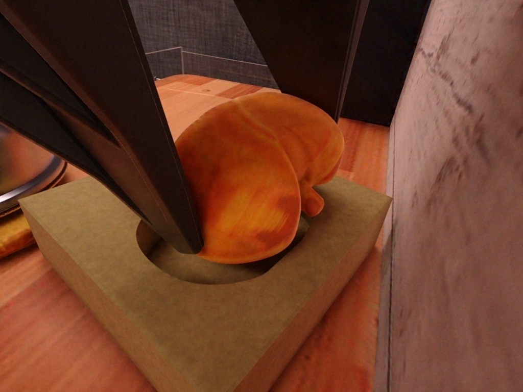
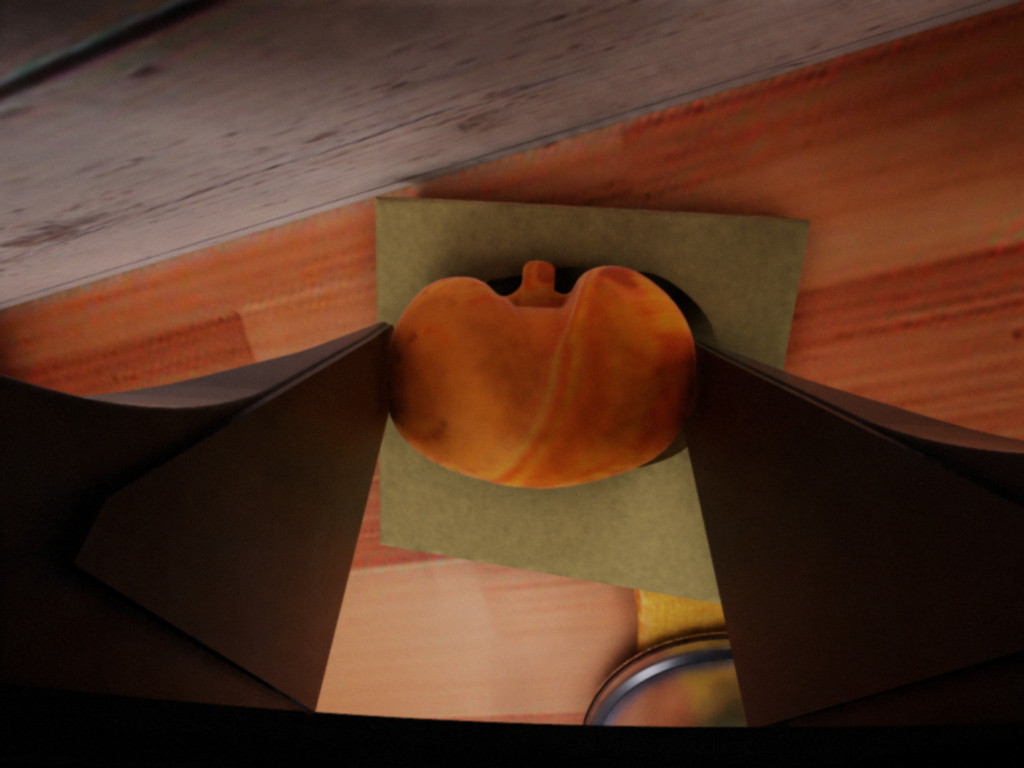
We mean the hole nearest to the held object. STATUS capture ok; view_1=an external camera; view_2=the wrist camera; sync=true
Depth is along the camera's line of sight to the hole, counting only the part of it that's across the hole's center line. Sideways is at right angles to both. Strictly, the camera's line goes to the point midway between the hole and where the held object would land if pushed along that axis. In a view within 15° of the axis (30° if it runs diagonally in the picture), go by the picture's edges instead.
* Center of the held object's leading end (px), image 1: [255, 182]
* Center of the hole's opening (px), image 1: [236, 209]
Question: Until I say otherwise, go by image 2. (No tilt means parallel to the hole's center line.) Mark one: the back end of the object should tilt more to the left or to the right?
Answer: left
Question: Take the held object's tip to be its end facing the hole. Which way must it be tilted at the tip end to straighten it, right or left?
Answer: right
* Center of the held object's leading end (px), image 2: [537, 372]
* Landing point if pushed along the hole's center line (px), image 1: [253, 204]
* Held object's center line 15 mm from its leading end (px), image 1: [253, 145]
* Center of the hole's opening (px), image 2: [571, 375]
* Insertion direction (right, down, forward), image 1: [-0.08, 0.83, 0.55]
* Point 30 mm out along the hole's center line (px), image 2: [549, 417]
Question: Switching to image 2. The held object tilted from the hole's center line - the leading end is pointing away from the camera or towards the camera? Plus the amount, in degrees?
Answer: 10° away
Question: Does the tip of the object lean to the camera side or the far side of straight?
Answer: It leans to the far side, by 10°.
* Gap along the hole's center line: 9 mm
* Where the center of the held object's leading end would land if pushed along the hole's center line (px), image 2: [544, 362]
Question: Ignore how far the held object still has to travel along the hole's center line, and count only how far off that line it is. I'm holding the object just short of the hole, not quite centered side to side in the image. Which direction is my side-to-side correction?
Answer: Rightward.
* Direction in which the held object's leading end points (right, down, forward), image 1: [0.02, 0.69, 0.72]
